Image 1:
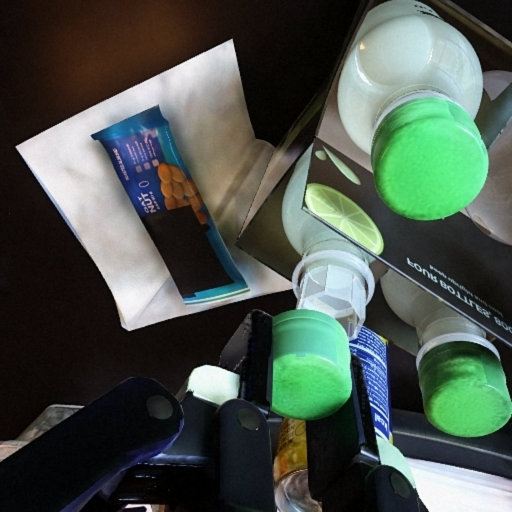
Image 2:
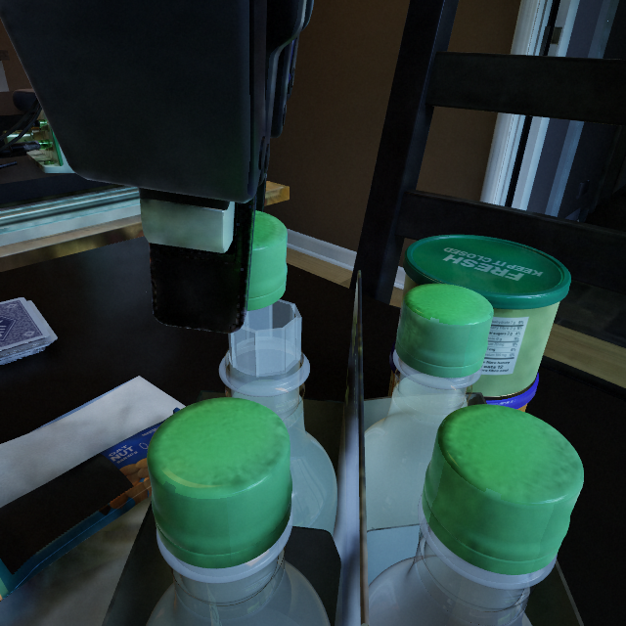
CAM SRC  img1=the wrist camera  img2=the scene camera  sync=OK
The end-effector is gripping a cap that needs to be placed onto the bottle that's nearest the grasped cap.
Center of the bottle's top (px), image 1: (328, 319)
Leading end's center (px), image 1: (303, 344)
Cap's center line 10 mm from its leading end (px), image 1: (303, 369)
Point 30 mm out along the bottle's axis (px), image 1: (320, 398)
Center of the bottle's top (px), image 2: (263, 313)
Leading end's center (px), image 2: (238, 285)
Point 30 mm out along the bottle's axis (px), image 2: (261, 206)
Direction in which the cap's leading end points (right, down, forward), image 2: [-0.09, 0.82, 0.57]
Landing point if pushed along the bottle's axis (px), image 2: (239, 306)
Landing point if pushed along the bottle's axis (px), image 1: (305, 328)
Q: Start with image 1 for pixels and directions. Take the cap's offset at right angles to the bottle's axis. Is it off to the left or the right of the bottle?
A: left
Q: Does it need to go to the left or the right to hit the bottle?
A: right
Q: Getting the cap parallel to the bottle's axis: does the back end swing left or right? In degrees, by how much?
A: 7° left
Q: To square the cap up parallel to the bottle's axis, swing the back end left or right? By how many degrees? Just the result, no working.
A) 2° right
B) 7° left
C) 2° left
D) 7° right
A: B
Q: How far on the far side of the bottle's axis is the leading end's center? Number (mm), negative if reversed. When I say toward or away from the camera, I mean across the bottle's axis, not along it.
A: 4.9
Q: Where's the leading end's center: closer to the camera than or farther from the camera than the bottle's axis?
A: Farther
